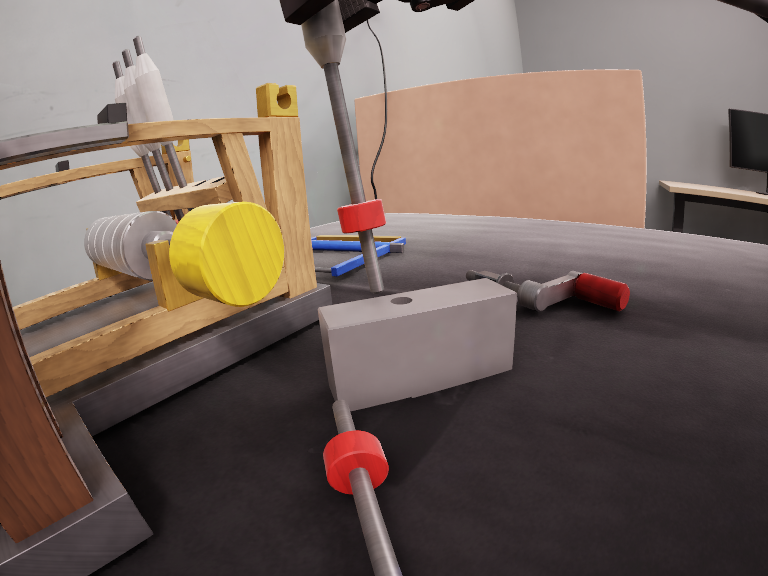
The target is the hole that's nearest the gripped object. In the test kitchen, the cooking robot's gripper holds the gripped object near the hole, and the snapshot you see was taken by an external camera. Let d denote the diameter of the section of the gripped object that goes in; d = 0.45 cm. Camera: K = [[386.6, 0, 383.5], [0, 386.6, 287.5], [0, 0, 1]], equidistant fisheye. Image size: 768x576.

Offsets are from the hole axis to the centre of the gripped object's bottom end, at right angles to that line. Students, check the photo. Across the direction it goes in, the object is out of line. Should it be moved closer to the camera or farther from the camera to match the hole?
Closer
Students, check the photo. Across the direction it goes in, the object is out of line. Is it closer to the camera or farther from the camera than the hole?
Farther
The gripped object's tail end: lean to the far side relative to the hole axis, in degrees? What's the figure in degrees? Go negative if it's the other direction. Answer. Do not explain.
+3
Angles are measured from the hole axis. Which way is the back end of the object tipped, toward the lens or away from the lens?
Away from the lens
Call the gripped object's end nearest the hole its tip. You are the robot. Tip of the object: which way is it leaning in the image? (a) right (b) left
a
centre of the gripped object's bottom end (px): (378, 292)
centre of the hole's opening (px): (401, 300)
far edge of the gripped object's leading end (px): (378, 290)
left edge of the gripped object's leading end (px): (371, 294)
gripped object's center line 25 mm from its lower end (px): (361, 215)
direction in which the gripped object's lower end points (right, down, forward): [0.20, 0.95, 0.26]
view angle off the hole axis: 70°
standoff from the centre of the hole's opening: 2.0 mm
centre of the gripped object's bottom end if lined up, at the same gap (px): (401, 294)
